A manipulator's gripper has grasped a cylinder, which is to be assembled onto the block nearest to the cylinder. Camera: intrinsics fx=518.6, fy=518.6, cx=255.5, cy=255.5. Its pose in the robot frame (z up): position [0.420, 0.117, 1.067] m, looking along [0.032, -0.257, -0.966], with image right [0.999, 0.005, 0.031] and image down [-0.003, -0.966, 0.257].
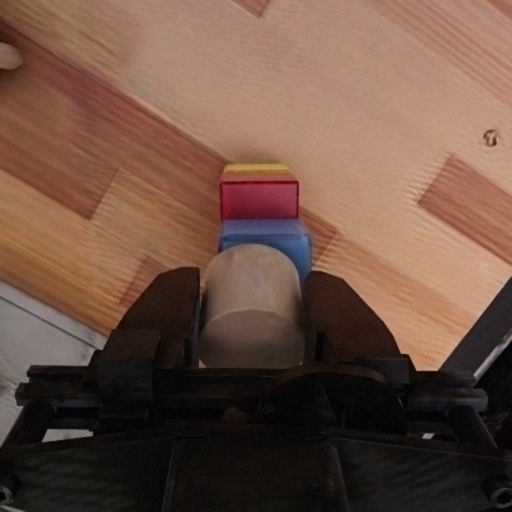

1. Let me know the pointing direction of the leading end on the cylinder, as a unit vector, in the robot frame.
[0.02, 0.36, -0.93]
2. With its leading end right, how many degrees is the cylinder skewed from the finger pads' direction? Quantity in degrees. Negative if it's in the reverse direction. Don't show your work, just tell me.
0
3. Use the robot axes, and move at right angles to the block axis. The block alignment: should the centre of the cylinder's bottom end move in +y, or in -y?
-y
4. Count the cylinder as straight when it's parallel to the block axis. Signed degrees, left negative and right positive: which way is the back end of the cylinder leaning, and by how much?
-4°
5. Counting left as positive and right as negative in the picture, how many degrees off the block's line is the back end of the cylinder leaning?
4°
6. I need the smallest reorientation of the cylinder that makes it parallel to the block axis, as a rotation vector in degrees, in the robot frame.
[-21, 1, 0]
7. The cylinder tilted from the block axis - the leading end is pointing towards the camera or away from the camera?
towards
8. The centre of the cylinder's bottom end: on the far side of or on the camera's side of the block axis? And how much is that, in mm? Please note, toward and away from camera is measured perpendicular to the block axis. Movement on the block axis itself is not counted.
camera's side, 2 mm
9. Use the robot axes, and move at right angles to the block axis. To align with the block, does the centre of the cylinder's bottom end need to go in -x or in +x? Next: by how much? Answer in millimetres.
+x, 5 mm
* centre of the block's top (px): [265, 280]
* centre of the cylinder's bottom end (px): [251, 281]
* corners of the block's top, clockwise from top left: [217, 236], [312, 235], [310, 321], [219, 322]
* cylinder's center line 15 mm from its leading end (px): [251, 314]
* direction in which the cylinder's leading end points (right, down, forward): [-0.01, -0.59, 0.81]
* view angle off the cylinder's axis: 39°
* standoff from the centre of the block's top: 6 mm
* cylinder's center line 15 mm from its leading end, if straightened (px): [252, 297]
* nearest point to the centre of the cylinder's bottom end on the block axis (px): [266, 285]
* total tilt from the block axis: 21°
